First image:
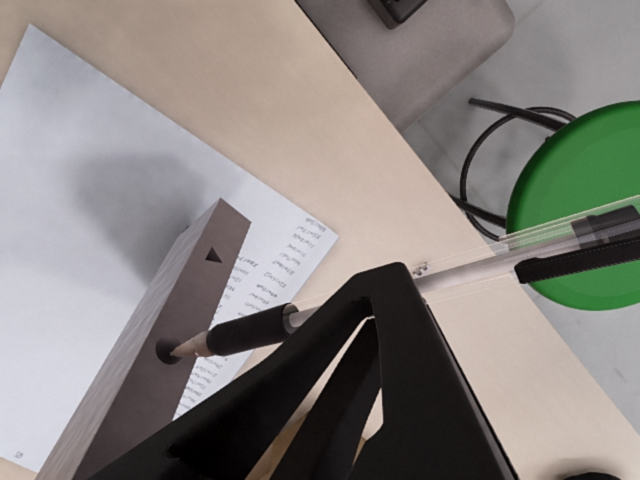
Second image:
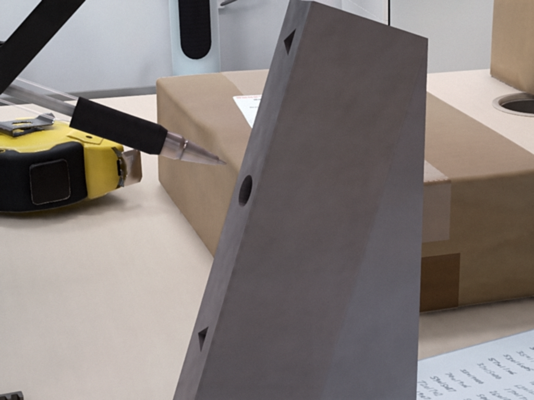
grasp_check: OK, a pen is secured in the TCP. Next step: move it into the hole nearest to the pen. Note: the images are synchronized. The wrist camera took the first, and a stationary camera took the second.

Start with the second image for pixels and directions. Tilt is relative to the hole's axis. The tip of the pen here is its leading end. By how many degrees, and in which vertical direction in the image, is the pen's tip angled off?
4.3° down
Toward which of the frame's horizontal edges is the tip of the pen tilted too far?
Toward the bottom edge
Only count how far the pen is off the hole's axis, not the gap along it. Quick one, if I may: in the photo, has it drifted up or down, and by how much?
Up, 7 mm
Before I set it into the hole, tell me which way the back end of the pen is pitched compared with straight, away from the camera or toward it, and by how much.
Away from the camera by 12.5°
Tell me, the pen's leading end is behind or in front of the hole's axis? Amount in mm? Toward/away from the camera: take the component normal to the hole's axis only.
3 mm in front
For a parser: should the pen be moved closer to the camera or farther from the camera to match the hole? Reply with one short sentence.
It should be moved farther from the camera.
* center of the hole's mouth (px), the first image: (169, 349)
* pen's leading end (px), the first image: (170, 354)
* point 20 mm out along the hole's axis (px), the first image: (198, 329)
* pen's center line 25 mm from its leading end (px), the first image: (222, 339)
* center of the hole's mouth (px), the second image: (245, 191)
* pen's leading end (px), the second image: (226, 164)
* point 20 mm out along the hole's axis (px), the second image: (190, 176)
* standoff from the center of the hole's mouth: 10 mm
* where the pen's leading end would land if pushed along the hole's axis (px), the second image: (253, 171)
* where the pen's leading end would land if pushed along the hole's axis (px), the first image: (156, 363)
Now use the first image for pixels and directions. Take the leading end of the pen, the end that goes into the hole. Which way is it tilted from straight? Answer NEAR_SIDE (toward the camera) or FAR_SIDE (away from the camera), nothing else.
NEAR_SIDE
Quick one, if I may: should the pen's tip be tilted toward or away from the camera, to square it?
Away
